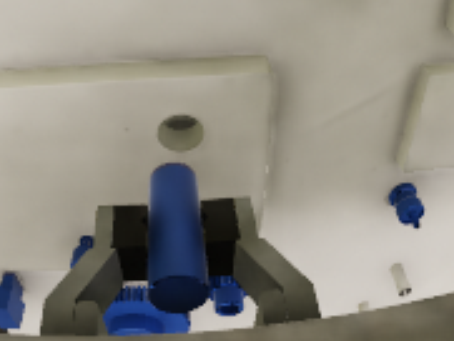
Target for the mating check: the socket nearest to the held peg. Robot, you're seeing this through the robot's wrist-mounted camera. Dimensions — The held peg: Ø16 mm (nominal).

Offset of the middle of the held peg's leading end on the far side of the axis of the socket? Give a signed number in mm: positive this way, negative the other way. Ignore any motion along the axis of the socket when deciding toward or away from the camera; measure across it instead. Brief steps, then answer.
Leading end at (173, 180), socket at (180, 134)
Gap along the axis ≈ 19.3 mm
Pushed straight in, it lands at (172, 144)
Its miss has a component of 9.7 px to the far side
Scale that way ≈ 2.17 px/mm
Offset = 9.7 / 2.17 = 4.5 mm
Answer: +4.5

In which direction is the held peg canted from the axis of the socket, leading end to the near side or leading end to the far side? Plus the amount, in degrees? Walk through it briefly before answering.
If it were straight, the held peg would be seen about 44° from end-on
It's seen about 38° from end-on
Its tail end leans 44 - 38 = 6° to the near side, so its leading end points to the far side
Answer: Far side, 6°

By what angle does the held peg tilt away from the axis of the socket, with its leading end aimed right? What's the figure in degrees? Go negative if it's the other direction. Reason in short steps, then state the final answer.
Leading end at (173, 180)
30 mm back along its center line: (176, 244)
If it were straight, that would be at (174, 251)
The difference has a component of 2.2 px right
At about 3.51 px/mm, that's 2.2 / 3.51 = 0.6 mm
Its tail end leans asin(0.6 / 30) = 1° that way, so its leading end points left
Answer: -1
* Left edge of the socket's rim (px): (156, 134)
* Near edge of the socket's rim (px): (180, 115)
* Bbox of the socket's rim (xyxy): [157, 115, 204, 152]
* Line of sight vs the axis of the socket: 38°
